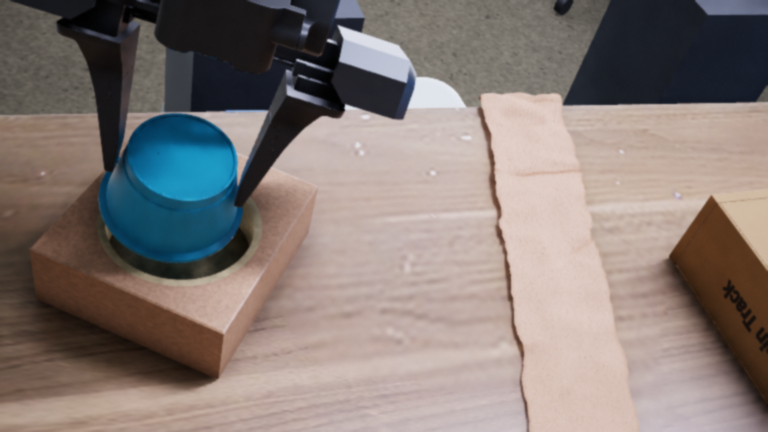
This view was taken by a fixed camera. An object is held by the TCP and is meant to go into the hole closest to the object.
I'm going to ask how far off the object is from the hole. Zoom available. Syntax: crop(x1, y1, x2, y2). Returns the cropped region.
crop(10, 50, 350, 390)
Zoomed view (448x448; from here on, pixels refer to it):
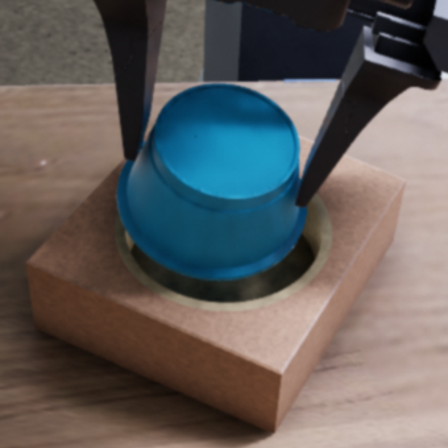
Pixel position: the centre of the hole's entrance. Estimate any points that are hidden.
[226, 227]
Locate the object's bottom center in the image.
[213, 200]
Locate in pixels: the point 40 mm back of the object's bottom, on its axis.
[227, 142]
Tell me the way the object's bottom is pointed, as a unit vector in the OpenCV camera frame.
[-0.33, 0.54, 0.78]
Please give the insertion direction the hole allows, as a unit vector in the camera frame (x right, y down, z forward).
[-0.20, 0.67, 0.71]
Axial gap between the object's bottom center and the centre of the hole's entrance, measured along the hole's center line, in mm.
8.0 mm
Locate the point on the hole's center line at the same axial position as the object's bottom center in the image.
[226, 214]
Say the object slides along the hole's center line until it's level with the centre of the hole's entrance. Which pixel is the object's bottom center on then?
[213, 214]
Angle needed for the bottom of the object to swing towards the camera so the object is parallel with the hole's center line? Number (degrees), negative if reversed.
9
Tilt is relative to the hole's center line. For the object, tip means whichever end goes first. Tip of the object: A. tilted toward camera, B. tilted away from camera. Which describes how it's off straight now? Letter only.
B
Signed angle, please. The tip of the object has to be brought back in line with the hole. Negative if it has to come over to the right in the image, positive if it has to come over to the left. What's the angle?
-6°
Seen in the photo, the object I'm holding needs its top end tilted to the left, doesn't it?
Yes
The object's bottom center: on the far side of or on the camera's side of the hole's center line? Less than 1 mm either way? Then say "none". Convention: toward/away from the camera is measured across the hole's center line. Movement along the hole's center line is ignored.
Far side
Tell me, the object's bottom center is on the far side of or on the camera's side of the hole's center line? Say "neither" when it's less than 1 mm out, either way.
Far side
